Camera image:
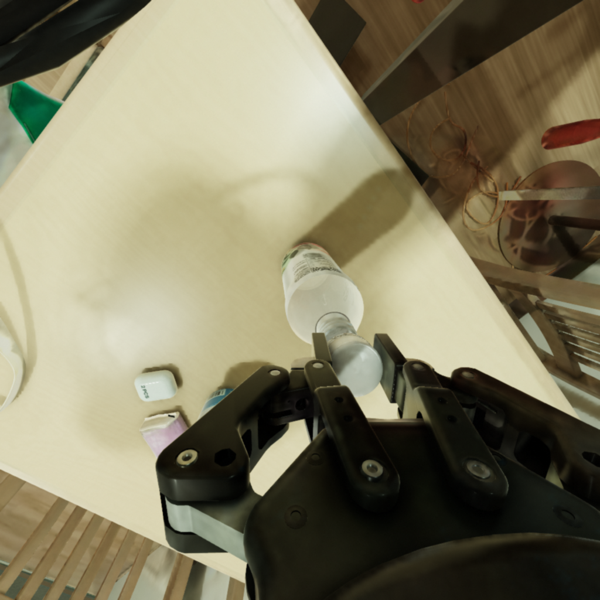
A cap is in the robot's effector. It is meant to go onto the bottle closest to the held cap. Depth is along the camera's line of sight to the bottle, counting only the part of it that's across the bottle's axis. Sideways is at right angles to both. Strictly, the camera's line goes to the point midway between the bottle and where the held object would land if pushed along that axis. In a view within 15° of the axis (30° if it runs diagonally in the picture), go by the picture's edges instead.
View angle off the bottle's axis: 32.2°
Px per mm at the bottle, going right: 1.5
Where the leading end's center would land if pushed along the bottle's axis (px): (339, 342)

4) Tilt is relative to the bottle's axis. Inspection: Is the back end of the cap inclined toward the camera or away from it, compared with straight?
The back end is inclined 20.6° toward the camera.

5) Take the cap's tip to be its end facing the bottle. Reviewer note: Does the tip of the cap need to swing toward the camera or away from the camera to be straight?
The tip needs to swing 20.6° toward the camera.
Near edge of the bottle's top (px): (332, 327)

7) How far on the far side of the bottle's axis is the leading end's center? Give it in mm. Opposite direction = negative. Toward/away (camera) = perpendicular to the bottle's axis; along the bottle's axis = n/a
0
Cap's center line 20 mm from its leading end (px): (354, 367)
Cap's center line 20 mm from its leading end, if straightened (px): (356, 380)
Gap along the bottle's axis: 21 mm
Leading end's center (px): (347, 359)
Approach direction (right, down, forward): [-0.09, -0.36, 0.93]
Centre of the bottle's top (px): (339, 342)
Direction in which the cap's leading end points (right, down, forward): [-0.02, -0.01, 1.00]
